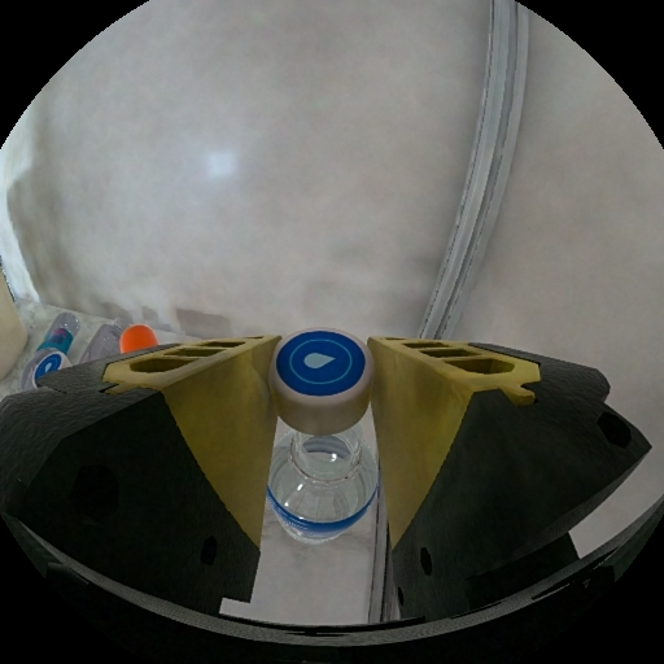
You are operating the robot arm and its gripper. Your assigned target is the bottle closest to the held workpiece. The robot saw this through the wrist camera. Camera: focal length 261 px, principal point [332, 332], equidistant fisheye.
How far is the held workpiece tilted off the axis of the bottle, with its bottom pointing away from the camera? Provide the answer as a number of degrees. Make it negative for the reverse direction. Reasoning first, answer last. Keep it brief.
Bottom at [321, 392]
10 mm back along its center line: [320, 372]
If it were straight, that would be at [323, 371]
The difference has a component of 0.6 px towards the camera
At about 2.59 px/mm, that's 0.6 / 2.59 = 0.2 mm
Its tail end leans asin(0.2 / 10) = 1° that way, so its bottom points away from the camera
So: 1
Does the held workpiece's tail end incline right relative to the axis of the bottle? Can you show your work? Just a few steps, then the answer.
Bottom at [321, 392]
10 mm back along its center line: [320, 372]
If it were straight, that would be at [323, 371]
The difference has a component of 2.5 px left
At about 3.48 px/mm, that's 2.5 / 3.48 = 0.7 mm
Its tail end leans asin(0.7 / 10) = 4° that way, so its bottom points right
So: No
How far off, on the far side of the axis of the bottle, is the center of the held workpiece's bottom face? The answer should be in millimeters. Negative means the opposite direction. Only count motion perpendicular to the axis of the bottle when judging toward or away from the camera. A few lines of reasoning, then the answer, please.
Bottom at [321, 392], bottle at [329, 433]
Gap along the axis ≈ 22.7 mm
Pushed straight on, it lands at [317, 427]
Its miss has a component of 3.5 px away from the camera
Scale that way ≈ 2.24 px/mm
Offset = 3.5 / 2.24 = 1.6 mm
So: 1.6
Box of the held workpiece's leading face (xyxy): [272, 357, 369, 436]
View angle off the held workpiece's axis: 36 deg
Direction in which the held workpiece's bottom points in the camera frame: [-0.02, 0.76, 0.65]
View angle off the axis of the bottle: 29 deg
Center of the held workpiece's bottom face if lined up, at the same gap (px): [336, 399]
